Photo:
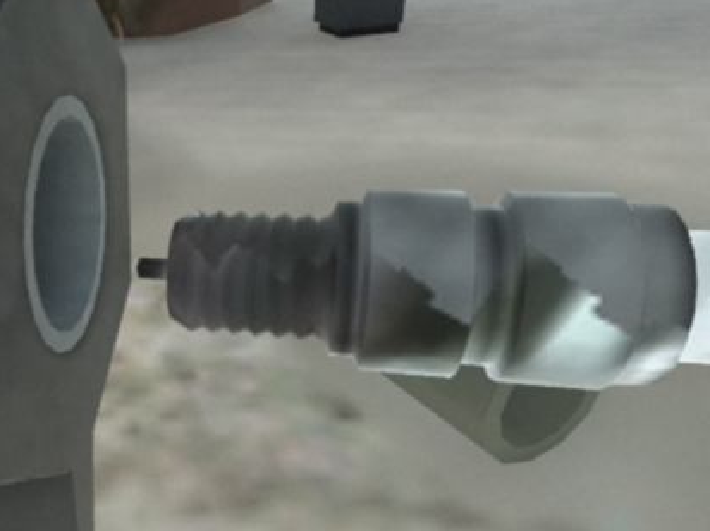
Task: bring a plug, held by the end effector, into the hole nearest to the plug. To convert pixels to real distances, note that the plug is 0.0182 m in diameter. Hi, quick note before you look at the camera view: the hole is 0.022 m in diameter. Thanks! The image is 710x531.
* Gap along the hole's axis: 5.1 mm
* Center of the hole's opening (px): (71, 225)
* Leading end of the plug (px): (135, 267)

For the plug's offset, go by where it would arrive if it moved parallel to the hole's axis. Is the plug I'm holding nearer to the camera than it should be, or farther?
It's farther than it should be.

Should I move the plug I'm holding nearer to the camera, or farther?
I should move it nearer.
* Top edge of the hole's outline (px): (75, 116)
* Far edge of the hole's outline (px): (100, 229)
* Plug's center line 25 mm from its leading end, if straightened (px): (375, 279)
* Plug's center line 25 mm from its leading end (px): (375, 280)

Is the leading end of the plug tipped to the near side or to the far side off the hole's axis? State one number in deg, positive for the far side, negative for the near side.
0
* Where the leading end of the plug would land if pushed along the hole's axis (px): (92, 265)
